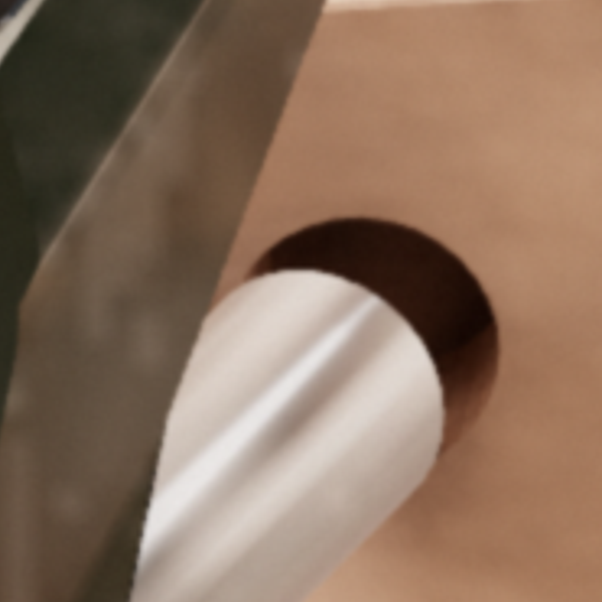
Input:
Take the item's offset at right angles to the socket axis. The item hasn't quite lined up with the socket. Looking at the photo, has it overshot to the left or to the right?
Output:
It has overshot to the left.

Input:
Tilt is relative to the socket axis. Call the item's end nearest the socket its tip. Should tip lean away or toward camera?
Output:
away

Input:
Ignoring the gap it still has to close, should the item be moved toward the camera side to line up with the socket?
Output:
Yes

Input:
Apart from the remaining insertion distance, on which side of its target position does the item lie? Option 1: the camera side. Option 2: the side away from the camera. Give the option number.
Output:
2

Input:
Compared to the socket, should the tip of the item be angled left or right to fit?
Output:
Left.

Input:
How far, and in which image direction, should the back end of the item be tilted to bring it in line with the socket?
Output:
14° to the right

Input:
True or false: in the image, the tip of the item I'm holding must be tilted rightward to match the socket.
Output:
False
